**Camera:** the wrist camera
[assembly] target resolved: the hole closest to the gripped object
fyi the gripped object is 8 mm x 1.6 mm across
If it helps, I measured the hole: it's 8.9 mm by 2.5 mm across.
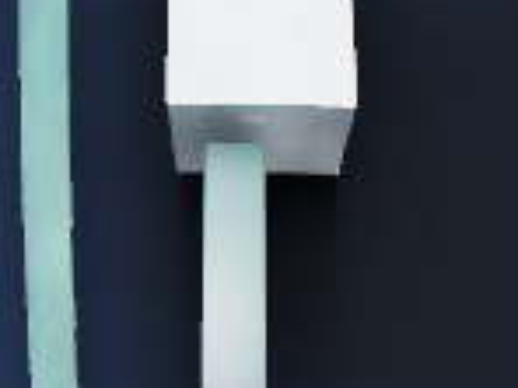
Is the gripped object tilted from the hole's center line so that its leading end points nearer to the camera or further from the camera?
Further

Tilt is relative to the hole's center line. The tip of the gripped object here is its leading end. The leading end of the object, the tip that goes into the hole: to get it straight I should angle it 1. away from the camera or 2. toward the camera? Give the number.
2

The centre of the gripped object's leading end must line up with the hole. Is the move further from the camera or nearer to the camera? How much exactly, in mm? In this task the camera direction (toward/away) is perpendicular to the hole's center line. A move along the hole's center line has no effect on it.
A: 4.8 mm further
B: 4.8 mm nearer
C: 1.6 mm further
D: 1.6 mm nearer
B

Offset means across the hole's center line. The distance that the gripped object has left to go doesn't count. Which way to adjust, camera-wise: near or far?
Near.

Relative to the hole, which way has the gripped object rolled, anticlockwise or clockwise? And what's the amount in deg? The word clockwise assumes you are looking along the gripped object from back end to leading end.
Hard to tell from this view: somewhere between 24° clockwise and 4° anticlockwise. I'd look again from closer, or from another side.

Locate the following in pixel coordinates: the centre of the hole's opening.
[236, 118]

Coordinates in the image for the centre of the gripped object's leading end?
[234, 146]

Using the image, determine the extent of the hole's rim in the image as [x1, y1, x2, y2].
[202, 114, 270, 123]

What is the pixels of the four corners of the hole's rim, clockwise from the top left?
[202, 114], [270, 114], [269, 123], [203, 122]

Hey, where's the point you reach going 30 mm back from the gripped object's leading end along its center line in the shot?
[233, 328]

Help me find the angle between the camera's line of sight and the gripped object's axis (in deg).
54°

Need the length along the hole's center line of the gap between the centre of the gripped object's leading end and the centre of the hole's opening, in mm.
2.1 mm

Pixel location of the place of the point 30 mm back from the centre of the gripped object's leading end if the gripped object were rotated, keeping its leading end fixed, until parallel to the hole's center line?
[235, 337]

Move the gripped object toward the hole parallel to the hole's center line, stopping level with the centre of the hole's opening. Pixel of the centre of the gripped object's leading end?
[234, 134]
